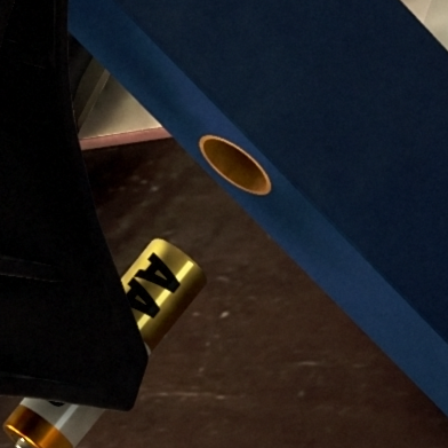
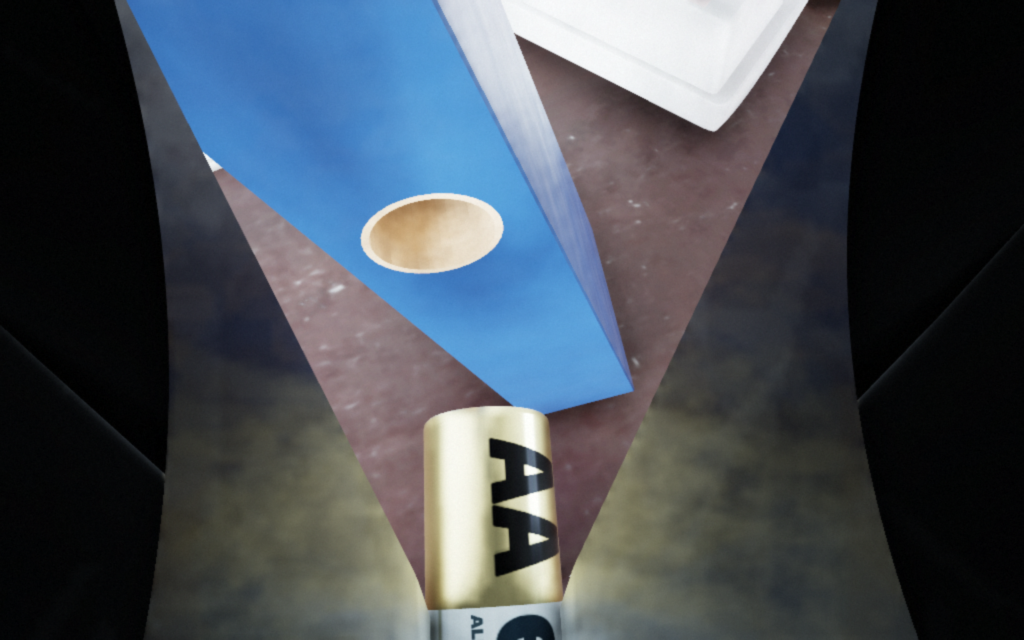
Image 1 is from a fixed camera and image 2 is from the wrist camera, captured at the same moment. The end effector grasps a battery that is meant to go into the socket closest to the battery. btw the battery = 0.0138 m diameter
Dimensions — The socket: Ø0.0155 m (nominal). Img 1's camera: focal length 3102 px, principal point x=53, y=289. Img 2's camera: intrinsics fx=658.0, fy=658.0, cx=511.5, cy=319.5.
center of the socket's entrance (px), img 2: x=433, y=237

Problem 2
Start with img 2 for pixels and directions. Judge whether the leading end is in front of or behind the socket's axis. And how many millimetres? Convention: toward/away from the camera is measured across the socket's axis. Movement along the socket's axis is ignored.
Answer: 2 mm behind
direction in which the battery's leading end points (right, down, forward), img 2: [-0.06, -0.93, 0.37]
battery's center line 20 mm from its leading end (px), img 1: x=119, y=336
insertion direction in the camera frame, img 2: [-0.17, -0.89, 0.42]

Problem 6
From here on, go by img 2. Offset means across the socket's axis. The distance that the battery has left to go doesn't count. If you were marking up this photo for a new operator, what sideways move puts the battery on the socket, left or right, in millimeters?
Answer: Left, 3 mm

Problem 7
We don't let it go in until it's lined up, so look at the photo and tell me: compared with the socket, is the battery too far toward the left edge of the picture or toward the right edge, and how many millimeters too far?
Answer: Toward the right edge, 3 mm

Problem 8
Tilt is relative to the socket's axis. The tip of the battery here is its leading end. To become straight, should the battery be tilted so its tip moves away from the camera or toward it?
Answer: It should be tilted so its tip moves away from the camera.

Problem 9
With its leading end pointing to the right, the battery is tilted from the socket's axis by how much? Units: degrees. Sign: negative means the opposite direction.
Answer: 6

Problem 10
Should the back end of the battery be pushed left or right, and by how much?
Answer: Right, 6°
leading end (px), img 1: x=181, y=259
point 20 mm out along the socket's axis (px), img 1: x=178, y=238
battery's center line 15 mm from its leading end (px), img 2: x=492, y=564
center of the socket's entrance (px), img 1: x=234, y=165
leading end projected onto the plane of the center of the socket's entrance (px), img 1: x=248, y=172
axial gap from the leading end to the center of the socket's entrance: 24 mm
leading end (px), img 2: x=486, y=420
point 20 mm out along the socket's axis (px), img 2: x=455, y=388
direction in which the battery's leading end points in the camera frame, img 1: [0.62, -0.76, 0.20]
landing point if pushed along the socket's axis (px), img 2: x=457, y=240
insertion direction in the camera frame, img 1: [0.59, -0.75, 0.32]

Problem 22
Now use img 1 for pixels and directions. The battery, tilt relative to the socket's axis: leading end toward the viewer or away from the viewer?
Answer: toward

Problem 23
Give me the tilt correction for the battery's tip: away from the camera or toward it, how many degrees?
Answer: Away from the camera, 7°

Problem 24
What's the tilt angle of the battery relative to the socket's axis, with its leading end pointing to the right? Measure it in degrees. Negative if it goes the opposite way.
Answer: 1
